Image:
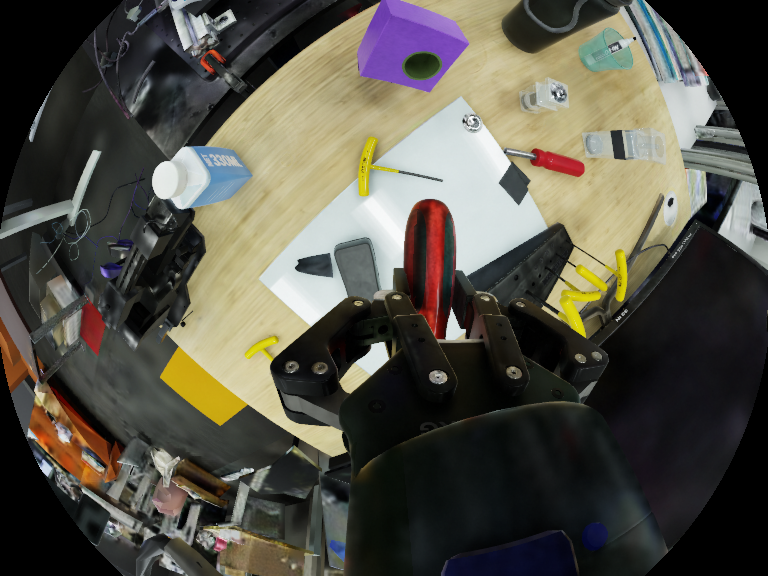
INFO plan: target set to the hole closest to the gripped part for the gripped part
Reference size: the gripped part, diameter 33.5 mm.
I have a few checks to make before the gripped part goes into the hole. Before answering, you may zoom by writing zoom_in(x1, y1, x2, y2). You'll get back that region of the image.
zoom_in(220, 0, 660, 440)
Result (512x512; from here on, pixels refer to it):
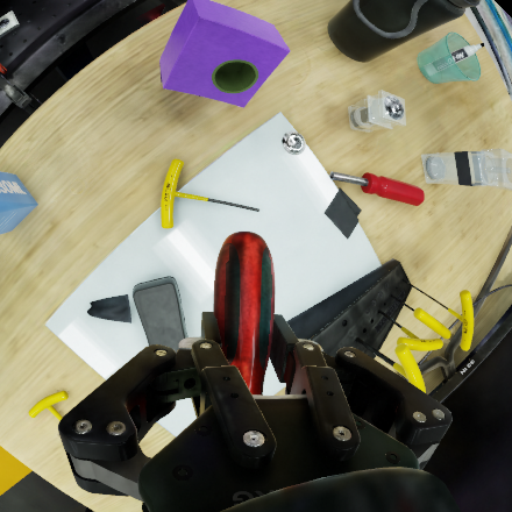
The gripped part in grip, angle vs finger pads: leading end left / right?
right
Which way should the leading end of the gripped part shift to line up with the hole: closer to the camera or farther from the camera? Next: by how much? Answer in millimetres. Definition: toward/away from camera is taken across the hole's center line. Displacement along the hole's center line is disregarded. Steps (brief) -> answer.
Leading end at (244, 234), hole at (235, 77)
Gap along the axis ≈ 165.8 mm
Pushed straight in, it lands at (205, 65)
Its miss has a component of 18.4 px closer to the camera
Scale that way ≈ 0.86 px/mm
Offset = 18.4 / 0.86 = 21.4 mm
So: farther, 21.4 mm
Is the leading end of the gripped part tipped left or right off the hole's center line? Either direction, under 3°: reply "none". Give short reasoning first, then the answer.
Leading end at (244, 234)
50 mm back along its center line: (243, 321)
If it were straight, that would be at (259, 320)
The difference has a component of 15.2 px left
At about 1.85 px/mm, that's 15.2 / 1.85 = 8.2 mm
Its rear end leans asin(8.2 / 50) = 9° that way, so its leading end points right
So: right
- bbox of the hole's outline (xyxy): [214, 62, 255, 91]
